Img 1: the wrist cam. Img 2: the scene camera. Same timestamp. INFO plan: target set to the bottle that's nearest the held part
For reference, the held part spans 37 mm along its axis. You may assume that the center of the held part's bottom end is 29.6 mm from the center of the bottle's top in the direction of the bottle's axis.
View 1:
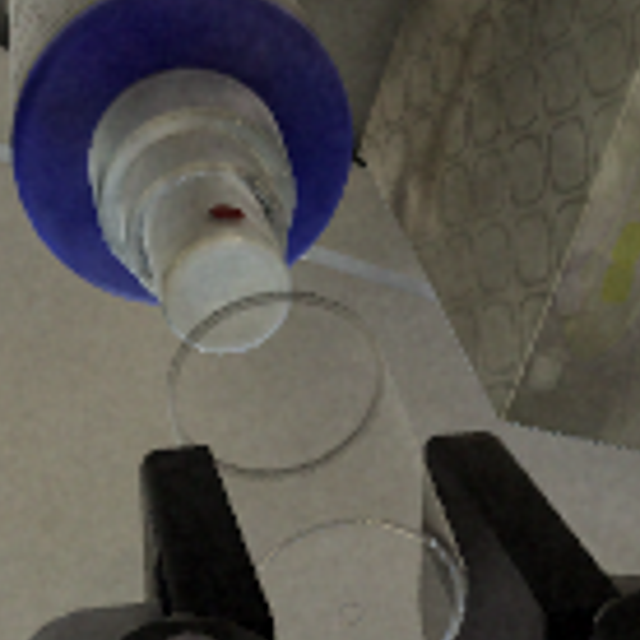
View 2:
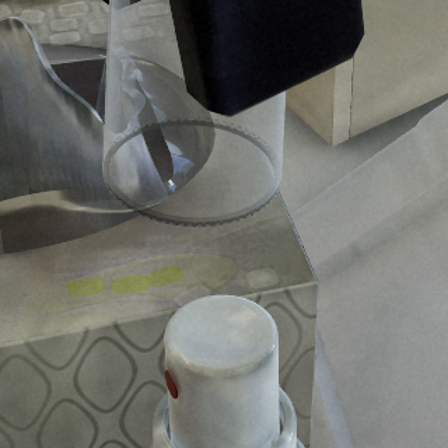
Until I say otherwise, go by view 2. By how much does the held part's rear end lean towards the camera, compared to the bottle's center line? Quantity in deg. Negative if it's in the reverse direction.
-5
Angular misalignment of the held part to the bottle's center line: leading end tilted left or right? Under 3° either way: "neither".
left
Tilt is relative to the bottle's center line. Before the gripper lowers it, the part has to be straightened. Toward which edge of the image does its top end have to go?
Left
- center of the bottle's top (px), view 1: [227, 296]
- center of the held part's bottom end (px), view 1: [275, 386]
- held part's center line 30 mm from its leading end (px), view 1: [333, 564]
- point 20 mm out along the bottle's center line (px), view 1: [248, 369]
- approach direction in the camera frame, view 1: [0.00, -0.39, 0.92]
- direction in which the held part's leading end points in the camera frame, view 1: [-0.04, -0.48, 0.88]
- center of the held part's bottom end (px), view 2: [192, 172]
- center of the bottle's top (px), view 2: [221, 331]
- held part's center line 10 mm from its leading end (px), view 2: [195, 108]
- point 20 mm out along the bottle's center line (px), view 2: [217, 226]
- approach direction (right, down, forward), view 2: [-0.04, 0.70, 0.72]
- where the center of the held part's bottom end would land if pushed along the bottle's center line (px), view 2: [199, 331]
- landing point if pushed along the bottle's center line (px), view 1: [240, 276]
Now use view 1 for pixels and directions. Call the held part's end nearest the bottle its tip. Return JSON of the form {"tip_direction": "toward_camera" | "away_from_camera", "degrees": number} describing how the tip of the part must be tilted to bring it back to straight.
{"tip_direction": "away_from_camera", "degrees": 6}
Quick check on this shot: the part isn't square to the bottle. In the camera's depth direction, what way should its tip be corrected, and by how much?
Away from the camera, 6°
